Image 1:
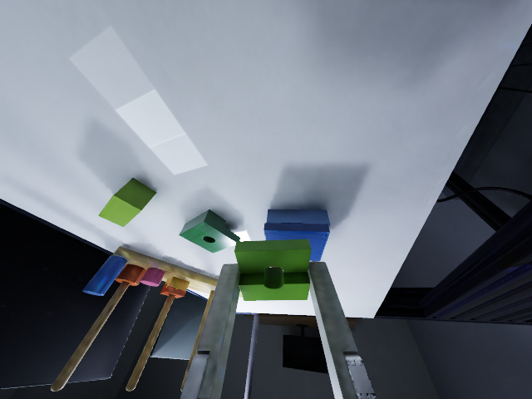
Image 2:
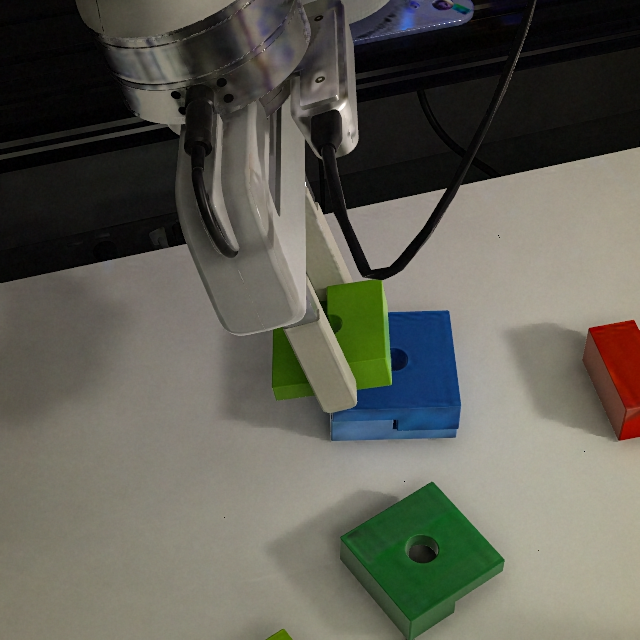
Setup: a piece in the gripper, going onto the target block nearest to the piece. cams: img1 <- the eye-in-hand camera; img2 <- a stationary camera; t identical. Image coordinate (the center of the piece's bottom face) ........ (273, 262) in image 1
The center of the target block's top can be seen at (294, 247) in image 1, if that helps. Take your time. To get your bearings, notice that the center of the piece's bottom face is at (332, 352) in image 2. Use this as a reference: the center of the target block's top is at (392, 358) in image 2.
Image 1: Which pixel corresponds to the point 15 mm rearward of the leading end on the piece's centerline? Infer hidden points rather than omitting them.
(273, 278)

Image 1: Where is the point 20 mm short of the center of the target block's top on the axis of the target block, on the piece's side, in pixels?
(295, 263)

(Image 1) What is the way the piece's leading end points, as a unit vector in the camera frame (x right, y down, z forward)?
[0.01, -0.57, 0.82]

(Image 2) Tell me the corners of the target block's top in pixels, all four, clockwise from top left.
(326, 313), (449, 309), (462, 407), (331, 411)

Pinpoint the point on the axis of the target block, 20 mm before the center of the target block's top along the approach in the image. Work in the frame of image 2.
(393, 335)

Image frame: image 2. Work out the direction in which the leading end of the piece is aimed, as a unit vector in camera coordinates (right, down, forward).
[0.19, 0.71, 0.68]

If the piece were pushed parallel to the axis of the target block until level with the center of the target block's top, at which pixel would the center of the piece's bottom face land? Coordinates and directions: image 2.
(332, 392)

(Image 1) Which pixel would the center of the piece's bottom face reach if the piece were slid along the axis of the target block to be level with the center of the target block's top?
(275, 230)

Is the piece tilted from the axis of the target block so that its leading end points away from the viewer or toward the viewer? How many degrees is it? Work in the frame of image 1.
Away, 10°

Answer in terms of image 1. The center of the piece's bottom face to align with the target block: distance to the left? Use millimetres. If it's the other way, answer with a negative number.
-22.1

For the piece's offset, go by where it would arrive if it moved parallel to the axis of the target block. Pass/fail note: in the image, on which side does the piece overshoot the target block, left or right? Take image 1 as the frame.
Left

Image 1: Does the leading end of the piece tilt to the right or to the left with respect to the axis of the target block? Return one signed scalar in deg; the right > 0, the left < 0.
-5

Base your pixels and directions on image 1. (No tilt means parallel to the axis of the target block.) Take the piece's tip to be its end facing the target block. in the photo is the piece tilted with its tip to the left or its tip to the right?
left

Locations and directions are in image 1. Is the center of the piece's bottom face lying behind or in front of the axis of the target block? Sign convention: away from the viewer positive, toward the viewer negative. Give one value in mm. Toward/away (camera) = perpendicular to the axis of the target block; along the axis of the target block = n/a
-33.6
